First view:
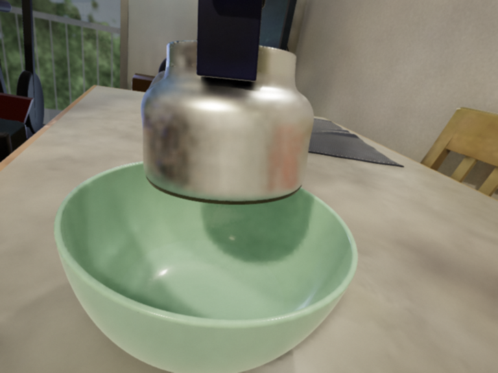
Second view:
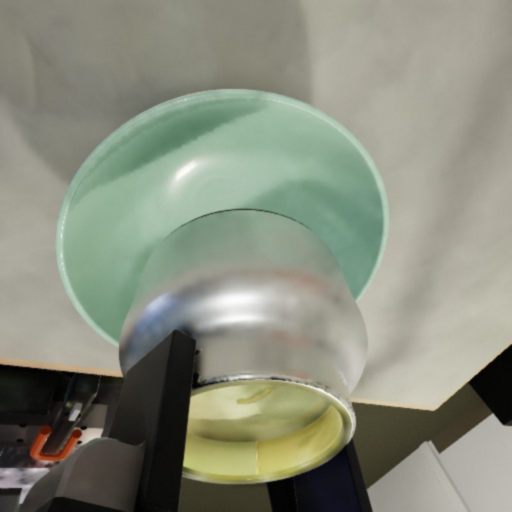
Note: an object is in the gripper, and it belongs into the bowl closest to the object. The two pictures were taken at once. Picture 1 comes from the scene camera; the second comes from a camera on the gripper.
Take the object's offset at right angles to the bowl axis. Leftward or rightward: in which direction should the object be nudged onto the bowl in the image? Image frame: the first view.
Leftward
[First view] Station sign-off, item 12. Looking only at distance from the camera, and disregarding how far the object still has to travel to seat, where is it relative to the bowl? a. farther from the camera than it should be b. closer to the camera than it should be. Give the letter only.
a
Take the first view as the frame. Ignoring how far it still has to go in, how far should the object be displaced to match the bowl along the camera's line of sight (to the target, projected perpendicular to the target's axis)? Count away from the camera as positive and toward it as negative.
-1.7 mm
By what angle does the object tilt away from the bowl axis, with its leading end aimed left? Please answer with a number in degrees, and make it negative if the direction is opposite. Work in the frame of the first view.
-6
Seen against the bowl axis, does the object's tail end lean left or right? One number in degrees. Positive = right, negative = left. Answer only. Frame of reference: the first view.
-6
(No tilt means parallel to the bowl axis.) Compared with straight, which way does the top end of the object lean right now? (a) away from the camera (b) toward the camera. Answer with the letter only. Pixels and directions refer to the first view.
a
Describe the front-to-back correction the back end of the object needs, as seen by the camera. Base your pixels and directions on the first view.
Leaning toward the camera
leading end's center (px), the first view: (225, 176)
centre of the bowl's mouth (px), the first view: (218, 208)
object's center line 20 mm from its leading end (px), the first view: (227, 138)
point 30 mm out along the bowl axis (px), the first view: (227, 157)
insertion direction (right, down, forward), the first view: [-0.18, 0.90, 0.40]
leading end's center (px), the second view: (242, 291)
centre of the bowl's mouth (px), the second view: (237, 268)
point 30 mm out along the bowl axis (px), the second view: (249, 313)
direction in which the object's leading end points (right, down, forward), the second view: [-0.06, -0.59, 0.81]
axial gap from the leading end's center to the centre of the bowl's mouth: 18.8 mm
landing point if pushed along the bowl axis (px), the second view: (236, 265)
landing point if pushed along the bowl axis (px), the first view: (220, 207)
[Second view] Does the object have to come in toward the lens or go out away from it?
out
